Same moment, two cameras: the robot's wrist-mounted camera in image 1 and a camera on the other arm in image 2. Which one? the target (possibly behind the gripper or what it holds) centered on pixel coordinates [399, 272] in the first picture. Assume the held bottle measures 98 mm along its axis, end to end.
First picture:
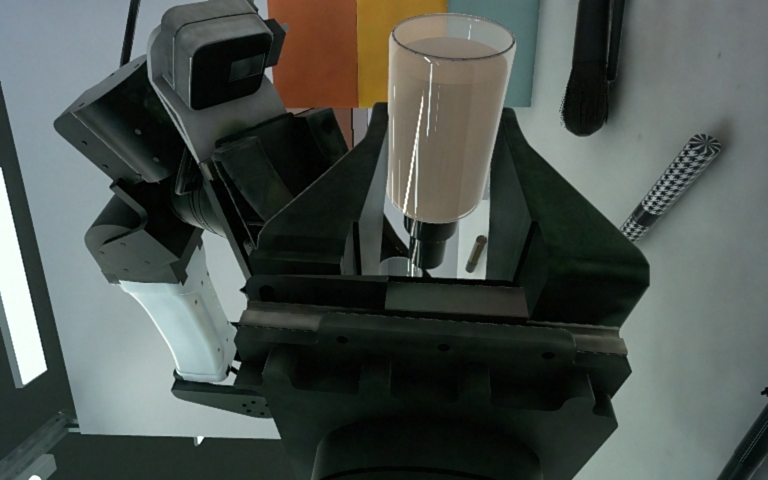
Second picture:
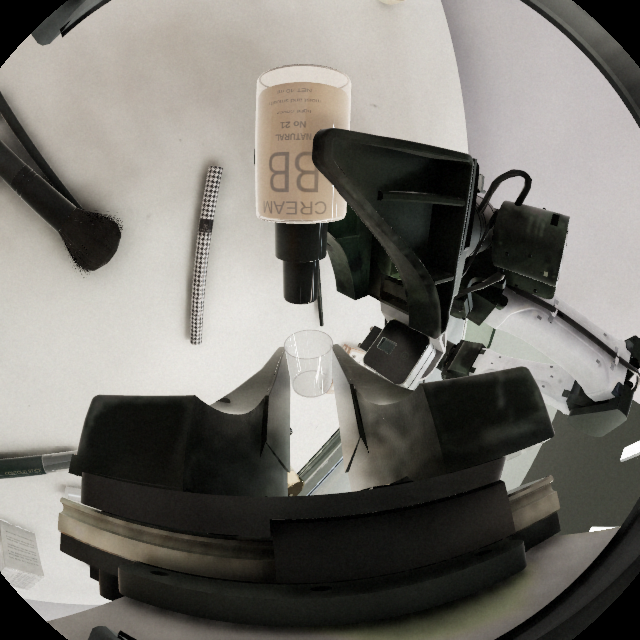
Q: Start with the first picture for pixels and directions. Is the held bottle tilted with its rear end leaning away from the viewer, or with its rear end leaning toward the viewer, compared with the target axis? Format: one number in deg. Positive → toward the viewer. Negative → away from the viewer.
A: 5
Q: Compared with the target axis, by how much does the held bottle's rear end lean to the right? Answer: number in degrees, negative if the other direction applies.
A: 0
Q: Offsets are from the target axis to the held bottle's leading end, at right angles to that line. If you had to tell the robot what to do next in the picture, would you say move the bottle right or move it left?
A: I'd say move it left.
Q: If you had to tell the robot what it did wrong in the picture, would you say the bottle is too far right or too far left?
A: I'd say it's too far right.
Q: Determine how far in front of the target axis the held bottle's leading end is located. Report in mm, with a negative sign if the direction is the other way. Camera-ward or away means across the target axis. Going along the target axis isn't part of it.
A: 5.6
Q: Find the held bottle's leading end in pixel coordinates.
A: [426, 257]
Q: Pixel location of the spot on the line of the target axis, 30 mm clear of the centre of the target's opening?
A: [402, 224]
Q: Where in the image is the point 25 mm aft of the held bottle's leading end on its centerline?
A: [431, 216]
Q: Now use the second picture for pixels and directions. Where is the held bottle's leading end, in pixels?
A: [300, 298]
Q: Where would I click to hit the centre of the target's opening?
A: [308, 343]
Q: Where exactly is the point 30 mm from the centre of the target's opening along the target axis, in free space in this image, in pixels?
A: [303, 282]
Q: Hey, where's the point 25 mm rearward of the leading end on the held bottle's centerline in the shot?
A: [300, 245]
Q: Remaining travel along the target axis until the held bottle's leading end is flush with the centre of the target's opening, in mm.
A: 16.6 mm
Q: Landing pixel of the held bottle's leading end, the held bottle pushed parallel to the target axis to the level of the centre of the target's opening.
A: [303, 328]
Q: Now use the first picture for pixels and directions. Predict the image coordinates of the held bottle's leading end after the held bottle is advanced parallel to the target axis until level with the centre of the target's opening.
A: [423, 282]
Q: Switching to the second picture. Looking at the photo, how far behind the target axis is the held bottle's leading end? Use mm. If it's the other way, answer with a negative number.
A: 13.0
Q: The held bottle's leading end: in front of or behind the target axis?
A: behind
